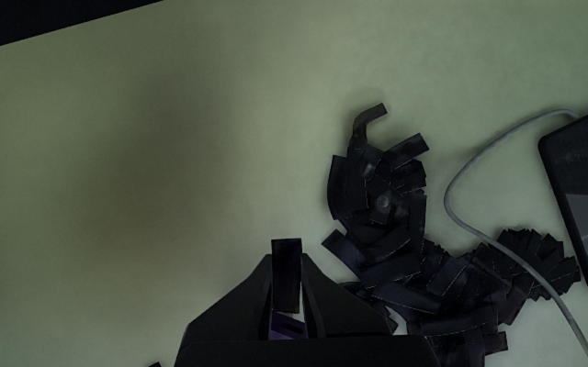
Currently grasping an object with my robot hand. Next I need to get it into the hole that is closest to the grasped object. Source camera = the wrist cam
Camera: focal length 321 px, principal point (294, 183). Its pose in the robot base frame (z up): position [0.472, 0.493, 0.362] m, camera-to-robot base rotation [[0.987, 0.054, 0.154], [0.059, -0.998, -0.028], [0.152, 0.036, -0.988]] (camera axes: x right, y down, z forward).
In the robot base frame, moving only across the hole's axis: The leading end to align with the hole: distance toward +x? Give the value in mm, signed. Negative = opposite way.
+1.1
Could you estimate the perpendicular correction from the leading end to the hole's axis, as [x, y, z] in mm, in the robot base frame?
[1.1, -2.8, 6.0]
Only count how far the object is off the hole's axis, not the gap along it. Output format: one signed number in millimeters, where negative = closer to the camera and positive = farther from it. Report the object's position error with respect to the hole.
5.7
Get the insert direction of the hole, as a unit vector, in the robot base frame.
[-0.18, -0.90, -0.39]
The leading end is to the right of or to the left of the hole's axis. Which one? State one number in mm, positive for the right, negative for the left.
-3.6
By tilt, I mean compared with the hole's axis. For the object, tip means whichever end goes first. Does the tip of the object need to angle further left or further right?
Further left
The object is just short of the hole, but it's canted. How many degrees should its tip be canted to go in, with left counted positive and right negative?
+15°
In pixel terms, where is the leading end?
(286, 312)
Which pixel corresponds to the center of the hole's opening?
(287, 326)
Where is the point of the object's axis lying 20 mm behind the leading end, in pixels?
(287, 283)
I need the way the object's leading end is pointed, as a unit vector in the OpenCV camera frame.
[-0.04, 0.93, 0.36]
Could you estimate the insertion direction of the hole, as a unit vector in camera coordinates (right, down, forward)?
[-0.29, 0.88, 0.38]
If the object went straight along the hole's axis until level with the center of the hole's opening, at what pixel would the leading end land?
(284, 316)
